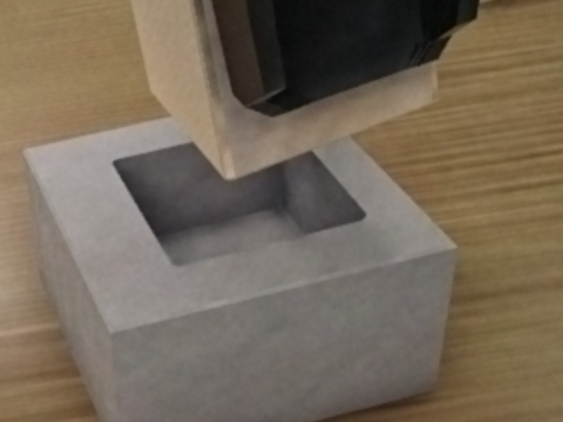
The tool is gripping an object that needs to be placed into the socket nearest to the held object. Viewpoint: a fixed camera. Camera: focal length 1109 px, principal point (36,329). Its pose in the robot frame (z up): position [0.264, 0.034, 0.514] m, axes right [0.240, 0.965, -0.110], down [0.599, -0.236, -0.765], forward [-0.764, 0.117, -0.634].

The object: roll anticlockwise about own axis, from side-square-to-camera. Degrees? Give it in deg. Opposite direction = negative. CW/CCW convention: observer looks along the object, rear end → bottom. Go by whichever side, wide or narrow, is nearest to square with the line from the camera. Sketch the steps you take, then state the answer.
Across its bottom, its midline runs from (184,134) to (387,58)
Square to the camera, that would run from (178,116) to (400,75)
So it's rolled about 21° anticlockwise
Answer: 21

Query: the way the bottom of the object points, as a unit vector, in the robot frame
[0.05, 0.14, -0.99]

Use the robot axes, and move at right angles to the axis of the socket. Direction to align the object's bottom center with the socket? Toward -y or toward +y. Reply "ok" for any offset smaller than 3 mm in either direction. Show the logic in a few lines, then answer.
Move to the right ≈ -7.3 mm, along [0.39, 0.92, 0.00]
Move further from the camera ≈ 12.0 mm, along [-0.92, 0.39, 0.00]
y: -7.3 × 0.92 + 12.0 × 0.39 = -2.0 mm
Answer: ok

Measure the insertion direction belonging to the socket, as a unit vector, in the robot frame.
[0.00, 0.00, -1.00]

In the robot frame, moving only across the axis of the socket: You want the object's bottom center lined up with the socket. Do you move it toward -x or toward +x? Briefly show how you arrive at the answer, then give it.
Move to the right ≈ -7.3 mm, along [0.39, 0.92, 0.00]
Move further from the camera ≈ 12.0 mm, along [-0.92, 0.39, 0.00]
x: -7.3 × 0.39 + 12.0 × -0.92 = -13.9 mm
Answer: -x

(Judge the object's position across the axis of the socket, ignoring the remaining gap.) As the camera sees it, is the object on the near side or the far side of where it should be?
the near side

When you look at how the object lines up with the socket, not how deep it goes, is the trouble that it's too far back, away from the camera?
No

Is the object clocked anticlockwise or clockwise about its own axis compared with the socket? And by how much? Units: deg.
anticlockwise, 1 deg

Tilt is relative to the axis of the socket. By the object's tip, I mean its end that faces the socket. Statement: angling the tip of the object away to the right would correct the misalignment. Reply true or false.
false

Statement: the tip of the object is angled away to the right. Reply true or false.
true

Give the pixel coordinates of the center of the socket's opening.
(234,187)

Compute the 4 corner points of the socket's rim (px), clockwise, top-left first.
(109,160), (285,120), (374,218), (173,267)

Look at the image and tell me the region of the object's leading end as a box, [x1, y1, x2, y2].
[148, 21, 447, 184]

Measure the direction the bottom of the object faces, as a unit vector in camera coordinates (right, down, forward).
[0.26, 0.75, 0.60]

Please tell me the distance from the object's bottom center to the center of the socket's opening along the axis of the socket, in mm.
22.6 mm

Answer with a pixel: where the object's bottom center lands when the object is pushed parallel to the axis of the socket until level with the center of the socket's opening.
(281,231)

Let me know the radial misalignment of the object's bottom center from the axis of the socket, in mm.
14.1 mm
